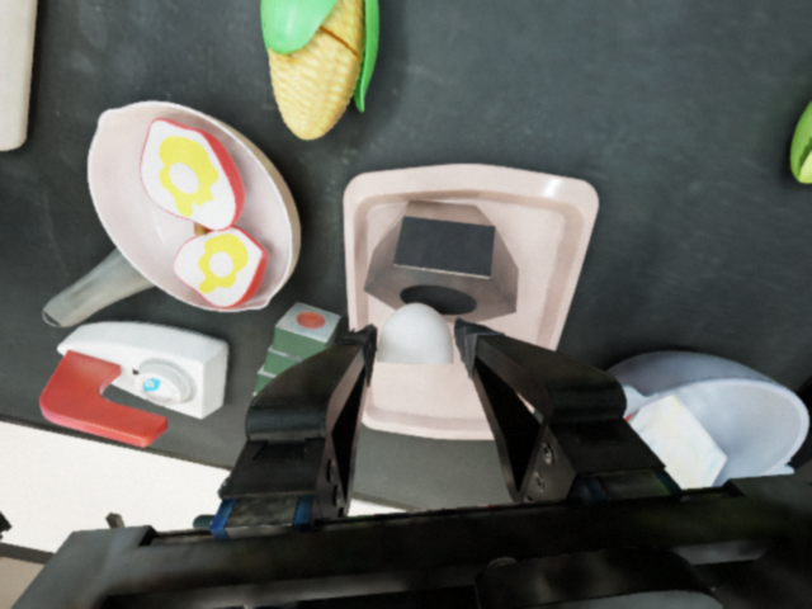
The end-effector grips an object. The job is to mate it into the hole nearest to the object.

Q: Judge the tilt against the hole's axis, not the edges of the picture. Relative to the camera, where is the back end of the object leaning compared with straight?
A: Away from the camera

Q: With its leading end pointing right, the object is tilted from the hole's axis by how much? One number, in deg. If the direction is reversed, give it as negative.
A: -8

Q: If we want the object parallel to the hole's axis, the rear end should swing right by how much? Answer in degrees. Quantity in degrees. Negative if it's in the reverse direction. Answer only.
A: -8
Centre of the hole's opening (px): x=437, y=301
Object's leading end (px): x=416, y=303
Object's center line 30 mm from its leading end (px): x=414, y=362
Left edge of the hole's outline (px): x=398, y=295
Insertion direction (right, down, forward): [0.18, -0.93, 0.33]
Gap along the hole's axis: 4 mm
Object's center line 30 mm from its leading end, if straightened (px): x=406, y=361
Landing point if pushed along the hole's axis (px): x=417, y=296
